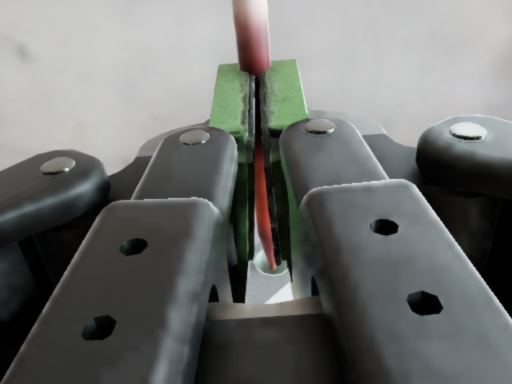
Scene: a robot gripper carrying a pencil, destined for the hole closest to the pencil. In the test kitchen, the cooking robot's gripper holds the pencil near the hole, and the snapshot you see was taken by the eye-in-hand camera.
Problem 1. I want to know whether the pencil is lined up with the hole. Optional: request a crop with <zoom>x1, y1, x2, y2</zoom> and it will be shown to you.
<zoom>210, 200, 350, 340</zoom>
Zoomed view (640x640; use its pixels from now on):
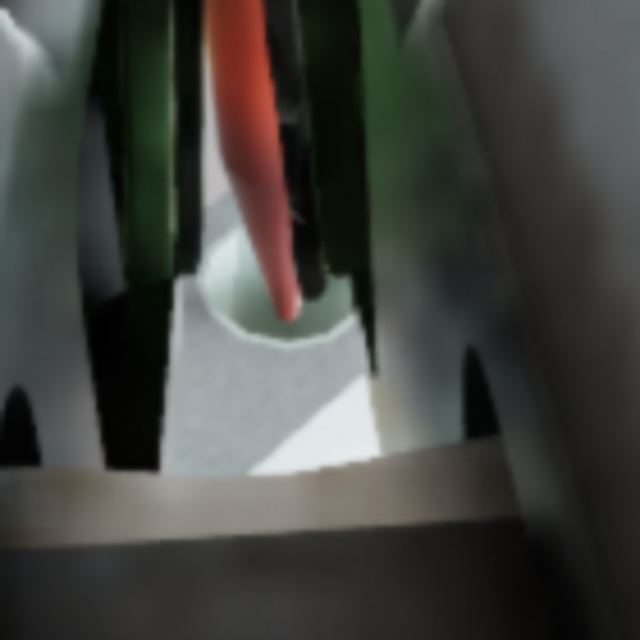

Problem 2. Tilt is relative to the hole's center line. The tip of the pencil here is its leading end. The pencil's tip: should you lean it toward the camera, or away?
toward

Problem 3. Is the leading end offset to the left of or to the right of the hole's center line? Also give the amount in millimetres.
1 mm right

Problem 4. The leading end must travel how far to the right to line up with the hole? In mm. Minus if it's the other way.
-1

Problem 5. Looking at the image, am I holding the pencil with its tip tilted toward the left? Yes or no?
No

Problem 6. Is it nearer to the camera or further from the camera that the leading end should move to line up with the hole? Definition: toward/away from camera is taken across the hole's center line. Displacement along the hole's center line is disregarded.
Further

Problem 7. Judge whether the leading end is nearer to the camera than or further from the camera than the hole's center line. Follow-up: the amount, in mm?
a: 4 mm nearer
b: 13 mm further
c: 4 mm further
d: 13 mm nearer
a
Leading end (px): (287, 317)
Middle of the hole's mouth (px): (282, 282)
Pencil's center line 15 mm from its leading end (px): (274, 172)
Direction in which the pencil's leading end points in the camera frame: [0.08, 0.75, 0.66]
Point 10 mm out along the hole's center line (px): (295, 183)
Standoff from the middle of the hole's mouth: 1 mm
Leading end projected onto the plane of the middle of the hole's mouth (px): (286, 328)
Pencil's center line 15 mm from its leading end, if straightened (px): (308, 163)
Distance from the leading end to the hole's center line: 4 mm
